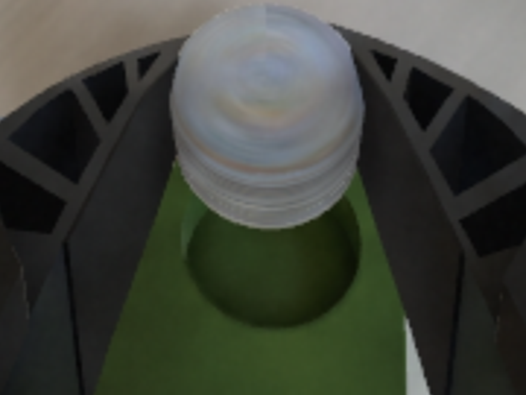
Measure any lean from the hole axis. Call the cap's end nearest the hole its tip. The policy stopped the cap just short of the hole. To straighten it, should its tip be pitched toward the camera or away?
Its tip should be pitched toward the camera.
